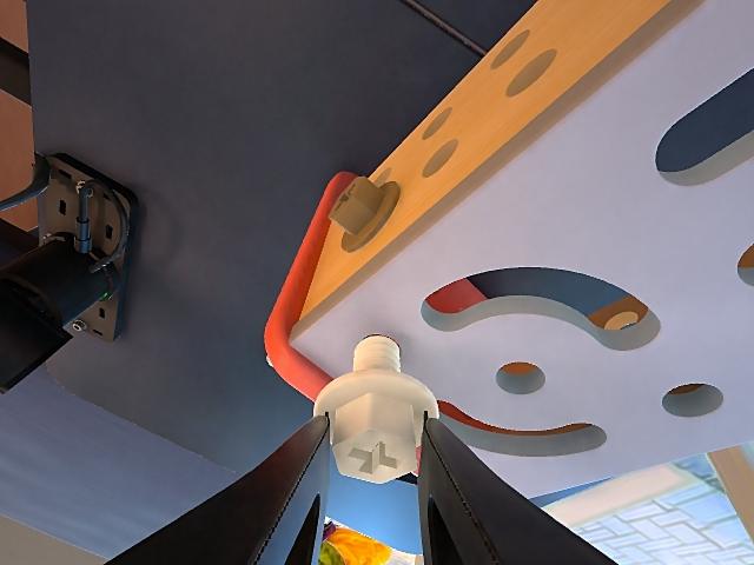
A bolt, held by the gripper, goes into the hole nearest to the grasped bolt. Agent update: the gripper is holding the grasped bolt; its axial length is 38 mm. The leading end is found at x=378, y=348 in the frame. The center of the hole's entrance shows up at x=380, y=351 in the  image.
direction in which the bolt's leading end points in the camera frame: [0.01, -0.54, 0.84]
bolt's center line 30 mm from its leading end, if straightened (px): x=355, y=429
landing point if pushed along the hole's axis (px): x=381, y=336
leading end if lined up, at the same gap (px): x=376, y=363
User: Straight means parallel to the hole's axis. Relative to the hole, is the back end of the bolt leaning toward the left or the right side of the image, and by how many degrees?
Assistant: Toward the right side, 10.3 degrees
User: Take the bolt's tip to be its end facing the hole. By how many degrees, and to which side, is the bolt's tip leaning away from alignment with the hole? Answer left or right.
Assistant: 10.3 degrees, left
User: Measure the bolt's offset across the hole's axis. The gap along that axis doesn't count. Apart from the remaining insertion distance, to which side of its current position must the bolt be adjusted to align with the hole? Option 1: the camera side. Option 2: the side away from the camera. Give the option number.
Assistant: 2
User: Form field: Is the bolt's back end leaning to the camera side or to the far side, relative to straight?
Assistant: The back end leans 4.8° to the camera side.
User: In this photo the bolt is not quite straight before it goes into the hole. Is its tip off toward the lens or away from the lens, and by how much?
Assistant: Away from the lens, 4.8°
